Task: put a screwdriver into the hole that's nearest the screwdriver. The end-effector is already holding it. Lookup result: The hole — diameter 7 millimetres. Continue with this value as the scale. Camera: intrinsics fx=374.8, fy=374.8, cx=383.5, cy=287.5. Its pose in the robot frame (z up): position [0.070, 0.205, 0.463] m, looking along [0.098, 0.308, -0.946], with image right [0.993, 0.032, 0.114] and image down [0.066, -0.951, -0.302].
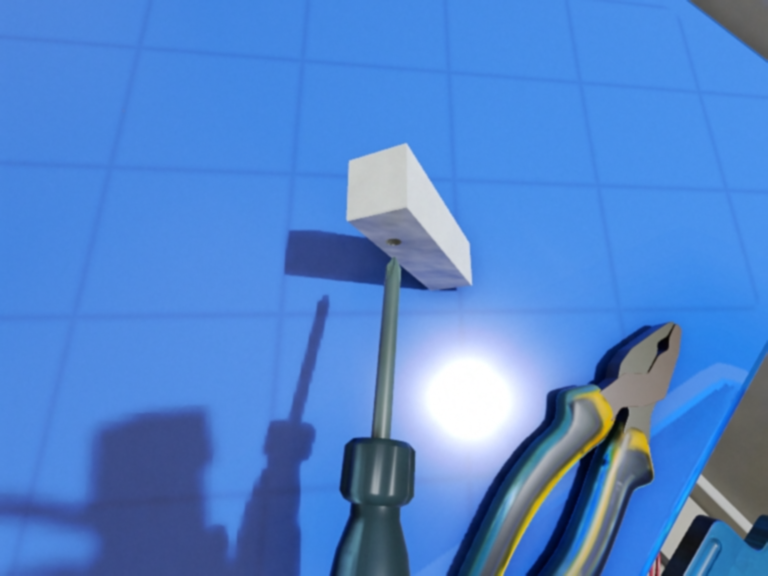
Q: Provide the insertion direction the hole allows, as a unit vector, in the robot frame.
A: [-0.02, 1.00, 0.00]
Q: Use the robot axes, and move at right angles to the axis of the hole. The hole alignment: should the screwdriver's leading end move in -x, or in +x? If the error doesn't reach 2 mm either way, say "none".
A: none
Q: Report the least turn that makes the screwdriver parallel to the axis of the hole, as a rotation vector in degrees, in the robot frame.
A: [11, 0, 5]
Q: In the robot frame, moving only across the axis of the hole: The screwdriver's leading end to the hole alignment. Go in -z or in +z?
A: -z
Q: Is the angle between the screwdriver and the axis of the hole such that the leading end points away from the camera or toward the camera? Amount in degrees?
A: 11.3° away
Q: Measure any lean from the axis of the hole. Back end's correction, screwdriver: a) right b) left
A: a
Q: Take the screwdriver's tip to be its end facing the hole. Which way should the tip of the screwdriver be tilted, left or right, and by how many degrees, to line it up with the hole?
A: Left, 3.6 degrees
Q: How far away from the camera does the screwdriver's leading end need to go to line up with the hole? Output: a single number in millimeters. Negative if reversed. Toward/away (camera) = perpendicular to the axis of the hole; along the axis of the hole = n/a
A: 6
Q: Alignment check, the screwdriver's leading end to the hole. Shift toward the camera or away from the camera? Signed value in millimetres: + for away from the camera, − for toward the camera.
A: 6
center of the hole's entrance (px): (393, 242)
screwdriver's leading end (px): (394, 257)
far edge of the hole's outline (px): (393, 245)
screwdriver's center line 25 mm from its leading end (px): (390, 314)
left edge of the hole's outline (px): (385, 242)
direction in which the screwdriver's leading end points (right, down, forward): [0.07, -0.87, 0.48]
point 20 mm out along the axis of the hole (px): (393, 286)
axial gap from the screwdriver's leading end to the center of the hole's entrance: 10 mm
